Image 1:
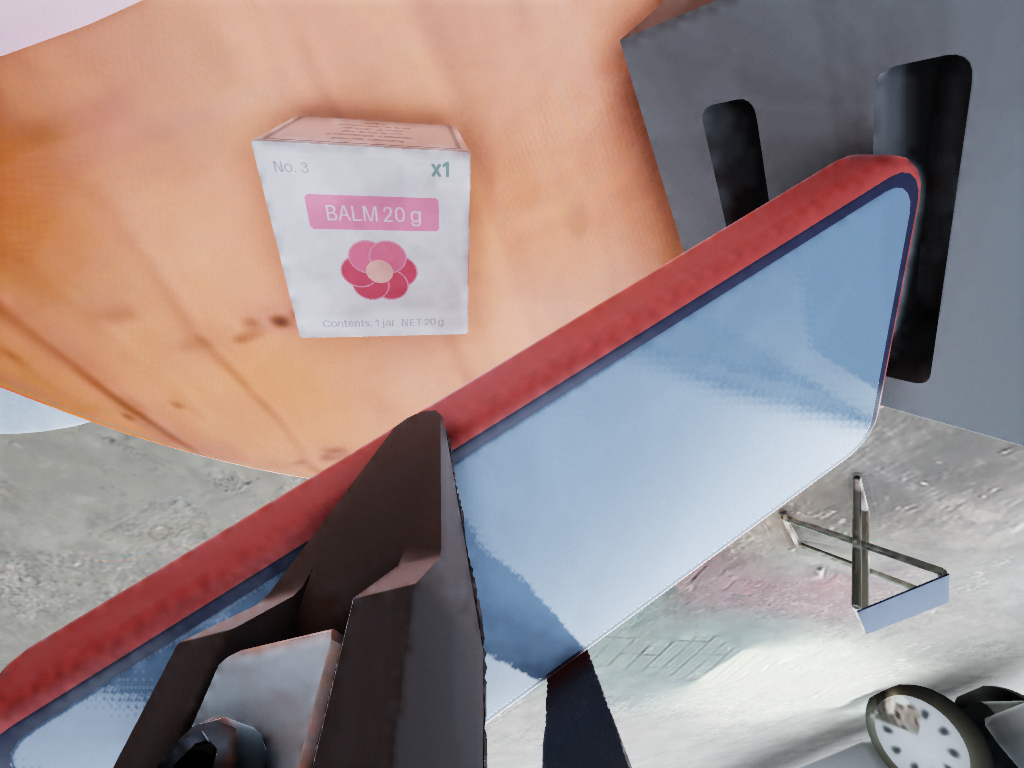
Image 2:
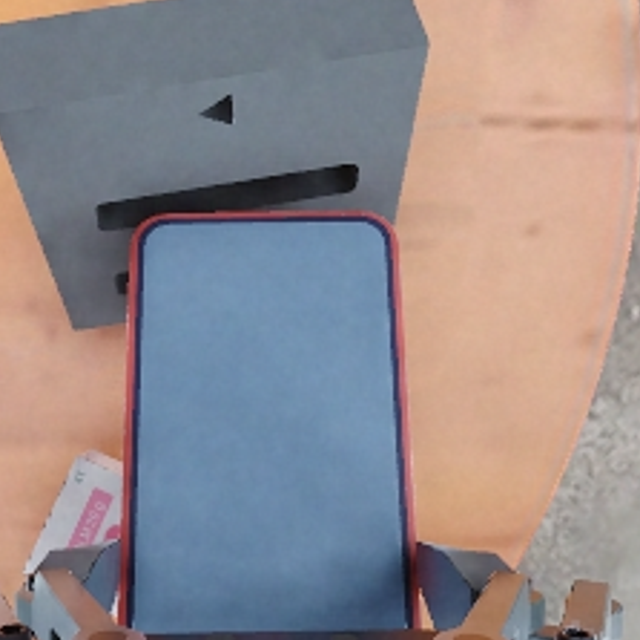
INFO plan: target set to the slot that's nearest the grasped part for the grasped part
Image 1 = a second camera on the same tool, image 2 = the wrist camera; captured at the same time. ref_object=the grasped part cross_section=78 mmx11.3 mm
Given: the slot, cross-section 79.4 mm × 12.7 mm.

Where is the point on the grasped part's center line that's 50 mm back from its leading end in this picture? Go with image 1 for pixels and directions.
(704, 430)

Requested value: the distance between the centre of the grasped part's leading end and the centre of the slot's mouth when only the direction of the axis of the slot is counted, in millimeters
7.5 mm

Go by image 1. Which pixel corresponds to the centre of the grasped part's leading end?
(874, 314)

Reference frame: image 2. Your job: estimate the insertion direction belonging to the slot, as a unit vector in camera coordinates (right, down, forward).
[-0.15, -0.87, 0.46]

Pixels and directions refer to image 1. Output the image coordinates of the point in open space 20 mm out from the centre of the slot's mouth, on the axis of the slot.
(859, 323)

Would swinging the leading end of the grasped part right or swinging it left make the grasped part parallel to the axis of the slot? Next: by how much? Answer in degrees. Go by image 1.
Left, 14 degrees

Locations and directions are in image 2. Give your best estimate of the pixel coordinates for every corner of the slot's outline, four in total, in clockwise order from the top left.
(91, 205), (359, 161), (356, 191), (99, 232)

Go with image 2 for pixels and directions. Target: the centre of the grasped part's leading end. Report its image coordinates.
(263, 217)

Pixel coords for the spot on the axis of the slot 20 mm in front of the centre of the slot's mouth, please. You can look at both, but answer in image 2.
(238, 251)

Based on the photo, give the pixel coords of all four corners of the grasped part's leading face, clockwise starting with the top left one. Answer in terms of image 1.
(868, 164), (931, 166), (879, 424), (840, 406)

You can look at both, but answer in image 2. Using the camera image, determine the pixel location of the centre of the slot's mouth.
(227, 198)

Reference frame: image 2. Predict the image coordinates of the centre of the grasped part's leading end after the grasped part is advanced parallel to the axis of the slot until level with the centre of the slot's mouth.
(258, 198)

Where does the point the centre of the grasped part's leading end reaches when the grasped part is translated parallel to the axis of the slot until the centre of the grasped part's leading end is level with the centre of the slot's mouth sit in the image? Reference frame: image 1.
(891, 292)

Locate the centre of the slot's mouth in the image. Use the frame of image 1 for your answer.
(907, 260)

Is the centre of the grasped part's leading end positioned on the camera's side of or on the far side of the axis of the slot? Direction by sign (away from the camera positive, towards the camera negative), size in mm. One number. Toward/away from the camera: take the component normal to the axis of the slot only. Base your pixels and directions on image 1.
9.8

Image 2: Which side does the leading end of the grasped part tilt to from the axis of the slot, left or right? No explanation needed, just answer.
Right

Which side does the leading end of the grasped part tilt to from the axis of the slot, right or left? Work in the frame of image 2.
Right
